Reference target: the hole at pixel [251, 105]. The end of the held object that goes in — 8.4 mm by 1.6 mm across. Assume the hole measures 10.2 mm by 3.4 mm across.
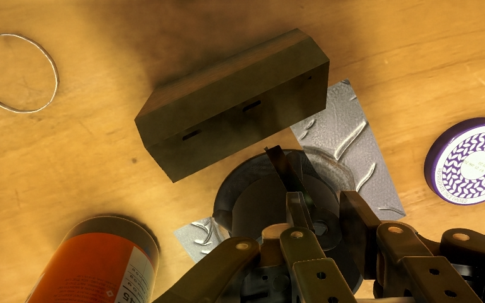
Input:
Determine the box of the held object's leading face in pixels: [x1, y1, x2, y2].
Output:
[265, 144, 279, 151]
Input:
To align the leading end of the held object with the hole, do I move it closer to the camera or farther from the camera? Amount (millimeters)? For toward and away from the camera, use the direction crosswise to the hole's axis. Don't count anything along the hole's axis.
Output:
closer, 18 mm
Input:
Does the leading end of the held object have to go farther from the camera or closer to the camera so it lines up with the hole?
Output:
closer
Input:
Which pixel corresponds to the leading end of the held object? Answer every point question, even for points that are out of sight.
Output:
(272, 147)
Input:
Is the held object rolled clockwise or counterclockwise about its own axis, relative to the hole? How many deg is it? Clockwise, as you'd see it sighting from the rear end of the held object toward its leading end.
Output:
clockwise, 6.3°
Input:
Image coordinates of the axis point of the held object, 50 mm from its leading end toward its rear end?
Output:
(323, 233)
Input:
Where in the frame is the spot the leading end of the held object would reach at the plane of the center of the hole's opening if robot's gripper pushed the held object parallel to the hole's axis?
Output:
(258, 124)
